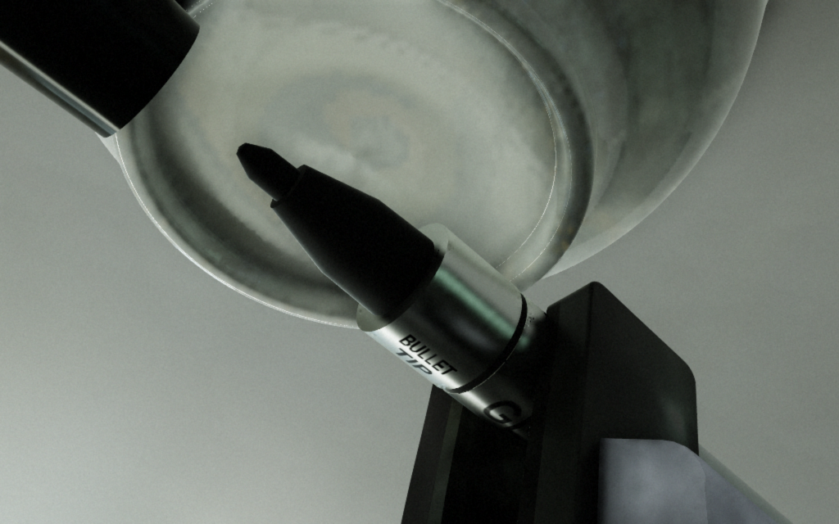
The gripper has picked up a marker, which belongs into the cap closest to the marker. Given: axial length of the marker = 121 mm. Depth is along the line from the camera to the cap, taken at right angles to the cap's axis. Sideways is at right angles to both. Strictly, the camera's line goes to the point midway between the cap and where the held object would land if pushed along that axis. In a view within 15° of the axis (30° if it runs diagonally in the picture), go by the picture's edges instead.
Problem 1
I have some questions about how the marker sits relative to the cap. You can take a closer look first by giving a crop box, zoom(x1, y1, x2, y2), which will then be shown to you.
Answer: zoom(30, 0, 430, 400)
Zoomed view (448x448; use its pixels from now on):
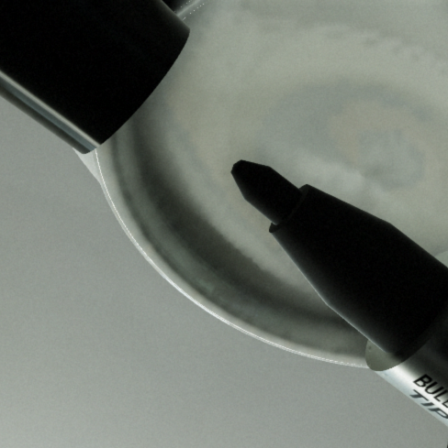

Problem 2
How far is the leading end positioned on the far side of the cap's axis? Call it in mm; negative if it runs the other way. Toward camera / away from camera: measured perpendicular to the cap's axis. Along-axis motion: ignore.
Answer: -4

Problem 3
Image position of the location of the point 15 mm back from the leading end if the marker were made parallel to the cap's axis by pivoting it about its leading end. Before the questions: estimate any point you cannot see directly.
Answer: (345, 256)

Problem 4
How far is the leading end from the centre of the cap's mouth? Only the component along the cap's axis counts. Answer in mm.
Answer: 11 mm

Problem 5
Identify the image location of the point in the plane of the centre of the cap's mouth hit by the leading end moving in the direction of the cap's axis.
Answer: (143, 90)

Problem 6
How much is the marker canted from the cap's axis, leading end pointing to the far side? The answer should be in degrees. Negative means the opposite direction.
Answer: +7

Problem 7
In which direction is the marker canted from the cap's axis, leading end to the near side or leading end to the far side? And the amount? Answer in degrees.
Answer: Far side, 7°

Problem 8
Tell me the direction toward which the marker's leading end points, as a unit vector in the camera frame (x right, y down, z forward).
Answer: [-0.71, -0.58, -0.39]

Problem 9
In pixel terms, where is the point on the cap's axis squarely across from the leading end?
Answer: (221, 160)

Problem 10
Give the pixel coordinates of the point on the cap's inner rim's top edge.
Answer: (181, 33)

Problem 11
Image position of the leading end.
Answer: (233, 164)

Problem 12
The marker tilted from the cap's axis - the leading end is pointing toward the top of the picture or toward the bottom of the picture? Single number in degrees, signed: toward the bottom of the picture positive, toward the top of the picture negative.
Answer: +1

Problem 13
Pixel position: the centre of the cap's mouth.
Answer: (134, 89)
